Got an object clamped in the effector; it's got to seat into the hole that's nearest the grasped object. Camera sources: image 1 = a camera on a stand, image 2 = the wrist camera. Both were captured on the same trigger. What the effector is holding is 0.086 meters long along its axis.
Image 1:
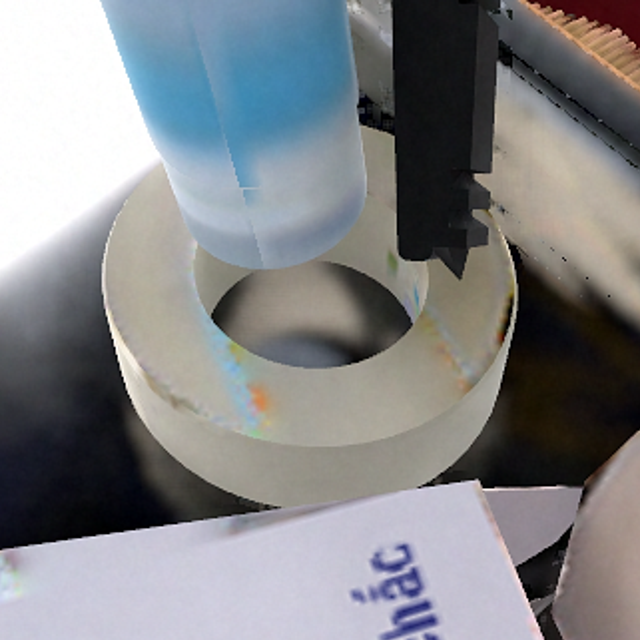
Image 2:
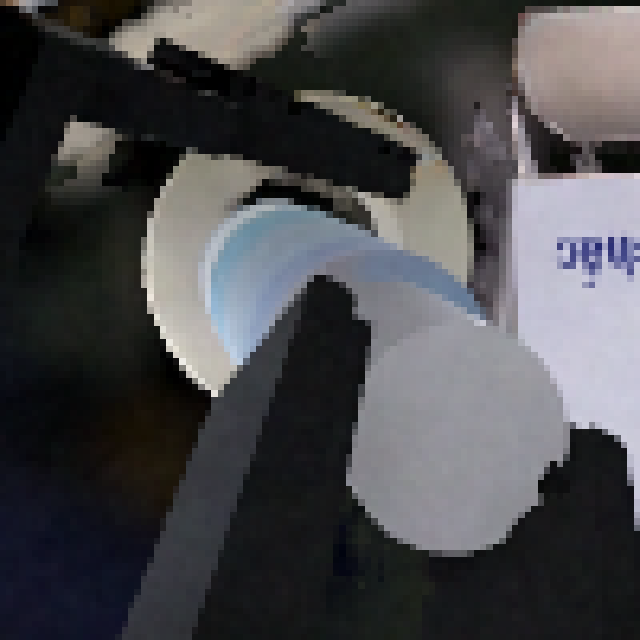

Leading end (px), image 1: (274, 191)
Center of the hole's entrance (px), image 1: (312, 270)
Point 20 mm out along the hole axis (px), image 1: (309, 154)
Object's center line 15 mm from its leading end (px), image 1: (252, 102)
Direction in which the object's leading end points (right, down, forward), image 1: [0.05, 0.41, 0.91]
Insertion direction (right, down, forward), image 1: [-0.06, 0.45, 0.89]
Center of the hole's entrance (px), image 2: (311, 256)
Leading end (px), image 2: (274, 277)
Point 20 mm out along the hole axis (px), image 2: (336, 255)
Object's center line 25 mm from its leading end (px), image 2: (306, 304)
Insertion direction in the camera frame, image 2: [-0.11, 0.00, 0.99]
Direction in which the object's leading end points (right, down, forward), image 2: [-0.14, -0.12, 0.98]
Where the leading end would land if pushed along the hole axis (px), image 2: (268, 276)
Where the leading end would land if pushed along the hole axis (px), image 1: (276, 231)

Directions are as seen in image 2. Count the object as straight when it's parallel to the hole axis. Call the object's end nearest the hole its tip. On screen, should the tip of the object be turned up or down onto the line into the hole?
down

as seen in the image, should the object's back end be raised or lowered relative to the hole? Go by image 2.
it should be raised.

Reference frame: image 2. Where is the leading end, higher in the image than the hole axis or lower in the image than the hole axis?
Lower

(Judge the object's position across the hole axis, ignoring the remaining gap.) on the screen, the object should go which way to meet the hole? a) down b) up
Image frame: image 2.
b

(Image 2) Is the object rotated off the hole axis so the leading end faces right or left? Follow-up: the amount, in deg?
Left, 1°
